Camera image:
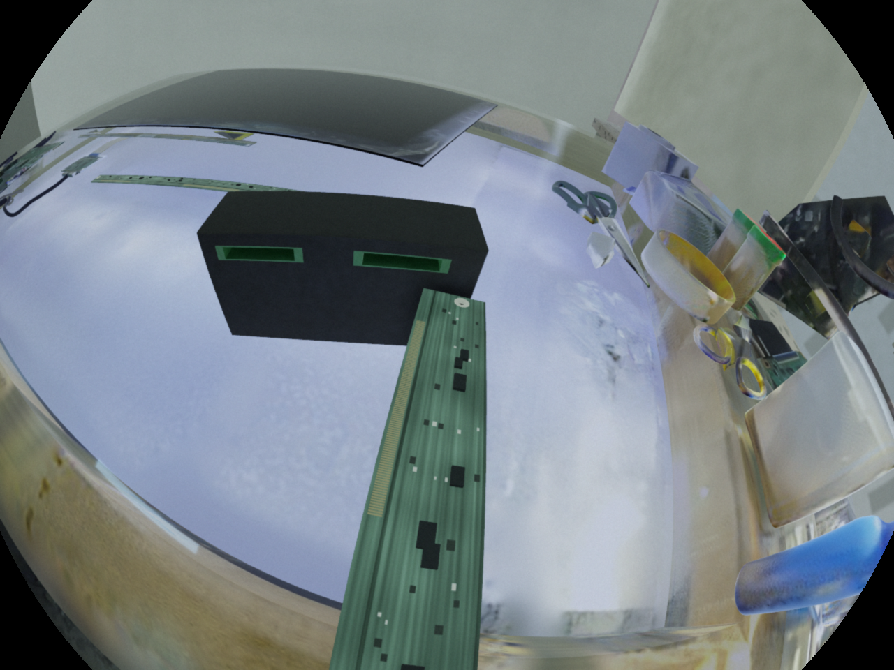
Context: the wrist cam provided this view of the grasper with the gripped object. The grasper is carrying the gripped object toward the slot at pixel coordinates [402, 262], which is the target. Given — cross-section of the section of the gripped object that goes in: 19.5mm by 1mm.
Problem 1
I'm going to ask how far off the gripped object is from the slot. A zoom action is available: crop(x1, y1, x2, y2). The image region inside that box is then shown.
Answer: crop(280, 170, 590, 480)
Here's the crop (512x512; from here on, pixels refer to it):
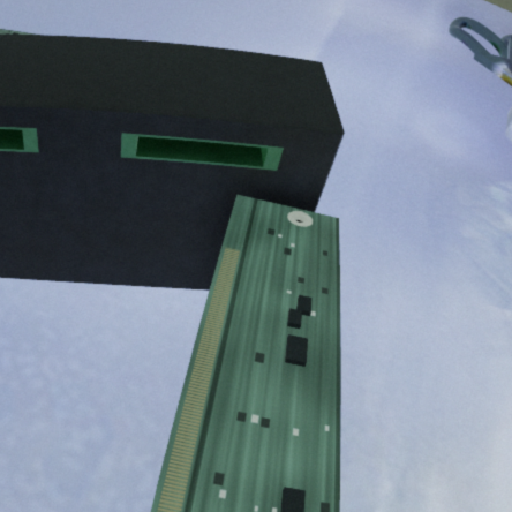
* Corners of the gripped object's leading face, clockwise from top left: (237, 194), (339, 218), (337, 222), (236, 199)
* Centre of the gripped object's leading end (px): (287, 208)
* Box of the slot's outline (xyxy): [135, 136, 268, 167]

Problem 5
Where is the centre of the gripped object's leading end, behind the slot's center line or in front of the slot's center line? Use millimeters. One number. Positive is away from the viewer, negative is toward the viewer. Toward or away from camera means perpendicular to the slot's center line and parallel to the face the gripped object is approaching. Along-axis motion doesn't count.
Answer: 12.3
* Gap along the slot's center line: 3.6 mm

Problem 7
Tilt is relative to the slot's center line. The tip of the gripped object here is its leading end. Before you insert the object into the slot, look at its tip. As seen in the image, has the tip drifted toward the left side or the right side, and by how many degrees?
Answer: The right side, 10 degrees
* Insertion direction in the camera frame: [-0.10, -0.78, 0.62]

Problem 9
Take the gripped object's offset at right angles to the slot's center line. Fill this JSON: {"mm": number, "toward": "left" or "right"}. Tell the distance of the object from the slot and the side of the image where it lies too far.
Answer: {"mm": 14.5, "toward": "right"}

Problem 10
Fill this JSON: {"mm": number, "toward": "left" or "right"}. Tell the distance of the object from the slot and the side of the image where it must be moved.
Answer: {"mm": 14.5, "toward": "left"}
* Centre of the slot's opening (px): (201, 151)

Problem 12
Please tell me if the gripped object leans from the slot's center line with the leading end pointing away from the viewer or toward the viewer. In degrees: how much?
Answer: Away, 15 degrees
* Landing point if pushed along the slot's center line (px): (285, 195)
